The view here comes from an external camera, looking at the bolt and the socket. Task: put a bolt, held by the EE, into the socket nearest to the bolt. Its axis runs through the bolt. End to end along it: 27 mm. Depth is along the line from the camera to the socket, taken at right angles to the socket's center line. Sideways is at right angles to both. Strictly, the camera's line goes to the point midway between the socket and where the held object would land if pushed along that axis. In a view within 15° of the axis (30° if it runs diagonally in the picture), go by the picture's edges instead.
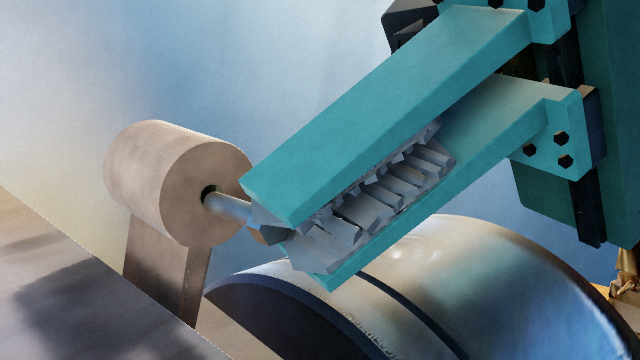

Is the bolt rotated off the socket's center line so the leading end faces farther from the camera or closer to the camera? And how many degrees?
closer, 1.7°

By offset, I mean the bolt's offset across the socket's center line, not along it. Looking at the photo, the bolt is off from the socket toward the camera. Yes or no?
Yes

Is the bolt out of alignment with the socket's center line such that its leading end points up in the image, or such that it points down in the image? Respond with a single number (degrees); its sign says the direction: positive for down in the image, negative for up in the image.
+4.4

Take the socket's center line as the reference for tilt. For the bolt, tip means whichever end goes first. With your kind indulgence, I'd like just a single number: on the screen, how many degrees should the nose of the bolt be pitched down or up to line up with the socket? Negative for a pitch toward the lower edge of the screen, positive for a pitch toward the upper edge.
+4.4°
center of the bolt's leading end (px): (212,202)
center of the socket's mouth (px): (210,195)
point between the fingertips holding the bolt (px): (286,232)
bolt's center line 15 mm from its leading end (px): (246,213)
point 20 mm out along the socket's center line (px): (250,214)
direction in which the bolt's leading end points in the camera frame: [-0.70, -0.17, 0.69]
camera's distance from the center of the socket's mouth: 16.1 cm
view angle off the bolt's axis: 36.5°

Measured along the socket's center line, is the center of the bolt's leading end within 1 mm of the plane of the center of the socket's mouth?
no
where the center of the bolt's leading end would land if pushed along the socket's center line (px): (202,196)
